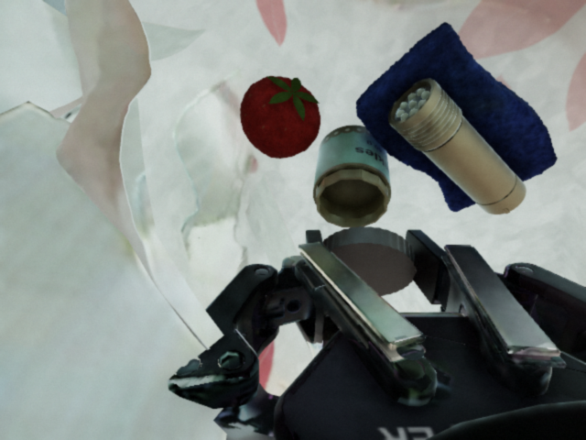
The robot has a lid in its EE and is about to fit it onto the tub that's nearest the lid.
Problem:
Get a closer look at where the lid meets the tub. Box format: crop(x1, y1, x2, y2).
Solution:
crop(290, 130, 450, 290)
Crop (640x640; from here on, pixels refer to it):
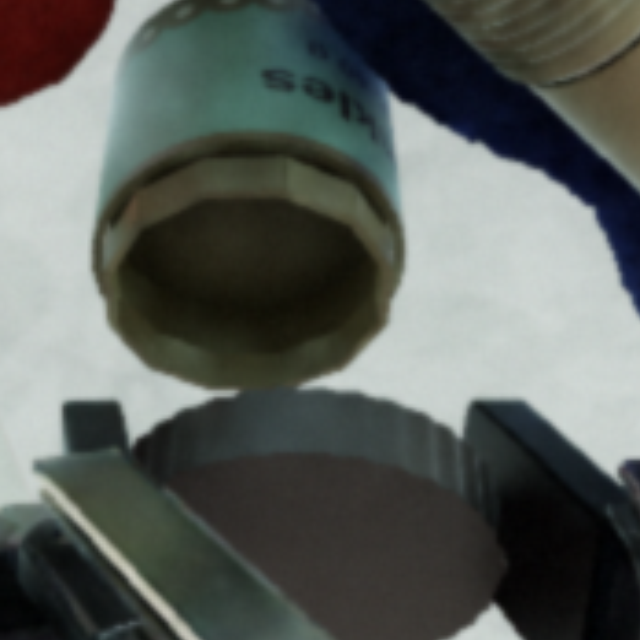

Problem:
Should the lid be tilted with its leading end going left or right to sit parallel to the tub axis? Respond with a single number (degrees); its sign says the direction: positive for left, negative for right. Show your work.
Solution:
Leading end at [297, 508]
10 mm back along its center line: [298, 574]
If it were straight, that would be at [299, 574]
The difference has a component of 0.9 px left
At about 8.24 px/mm, that's 0.9 / 8.24 = 0.1 mm
Its tail end leans asin(0.1 / 10) = 1° that way, so its leading end points right
So: 1

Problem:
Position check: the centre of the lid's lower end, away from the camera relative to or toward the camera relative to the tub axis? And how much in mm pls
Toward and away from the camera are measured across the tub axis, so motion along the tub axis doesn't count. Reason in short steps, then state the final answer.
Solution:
Leading end at [297, 508], tub at [244, 300]
Gap along the axis ≈ 34.9 mm
Pushed straight on, it lands at [293, 316]
Its miss has a component of 16.6 px away from the camera
Scale that way ≈ 4.78 px/mm
Offset = 16.6 / 4.78 = 3.5 mm
So: Away, 3.5 mm
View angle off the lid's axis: 54 degrees
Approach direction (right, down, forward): [0.13, -0.74, 0.66]
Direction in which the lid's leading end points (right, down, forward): [0.14, -0.74, 0.66]
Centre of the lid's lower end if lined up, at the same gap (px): [242, 491]
